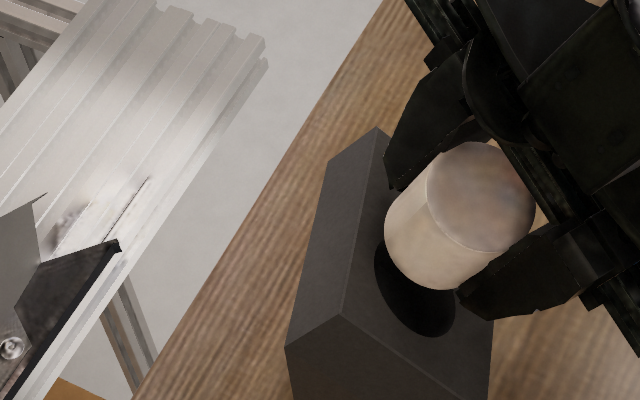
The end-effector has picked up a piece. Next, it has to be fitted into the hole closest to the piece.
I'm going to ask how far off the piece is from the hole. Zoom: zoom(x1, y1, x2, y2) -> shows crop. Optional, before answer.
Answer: zoom(280, 60, 620, 400)
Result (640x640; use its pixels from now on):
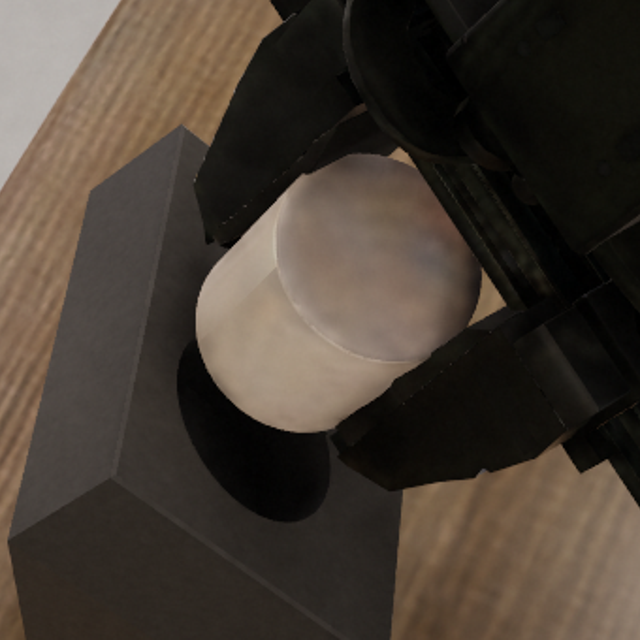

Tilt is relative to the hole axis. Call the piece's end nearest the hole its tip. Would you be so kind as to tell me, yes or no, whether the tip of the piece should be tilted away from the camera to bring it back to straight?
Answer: No

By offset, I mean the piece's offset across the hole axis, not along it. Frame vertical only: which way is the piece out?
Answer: Toward the top

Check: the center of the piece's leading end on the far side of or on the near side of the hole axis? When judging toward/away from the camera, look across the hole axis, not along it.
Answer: Far side

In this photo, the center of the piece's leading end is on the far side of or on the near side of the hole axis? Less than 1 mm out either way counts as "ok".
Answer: Far side

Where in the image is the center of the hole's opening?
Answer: (255, 424)

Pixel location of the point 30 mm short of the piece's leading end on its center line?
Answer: (377, 257)

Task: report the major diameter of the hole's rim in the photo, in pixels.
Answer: 213 px

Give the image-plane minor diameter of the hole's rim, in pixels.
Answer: 124 px

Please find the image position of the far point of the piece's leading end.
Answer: (365, 285)

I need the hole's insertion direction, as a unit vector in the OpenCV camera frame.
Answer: [-0.65, 0.46, 0.61]

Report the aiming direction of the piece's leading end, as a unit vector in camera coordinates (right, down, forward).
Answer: [-0.28, 0.36, 0.89]

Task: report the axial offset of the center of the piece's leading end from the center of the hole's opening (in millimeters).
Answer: 11.4 mm

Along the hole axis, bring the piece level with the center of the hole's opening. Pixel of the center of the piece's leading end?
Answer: (235, 370)
